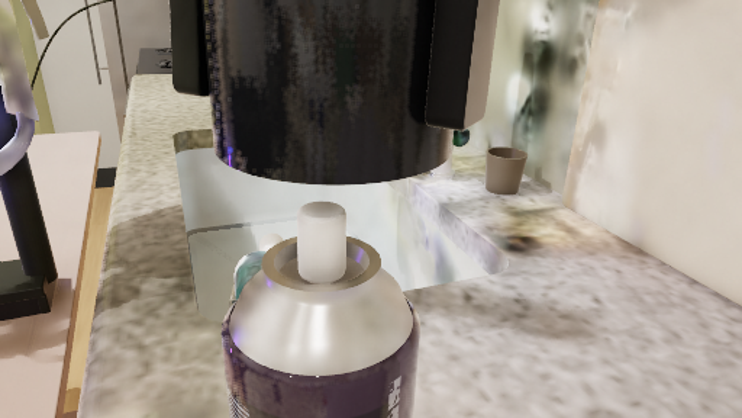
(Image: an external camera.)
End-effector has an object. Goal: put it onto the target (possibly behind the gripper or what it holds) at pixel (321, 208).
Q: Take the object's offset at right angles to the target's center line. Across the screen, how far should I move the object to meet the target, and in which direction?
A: 3 mm to the left
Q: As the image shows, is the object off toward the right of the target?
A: Yes
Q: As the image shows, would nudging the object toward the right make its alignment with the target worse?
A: Yes
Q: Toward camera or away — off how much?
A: 3 mm toward the camera.
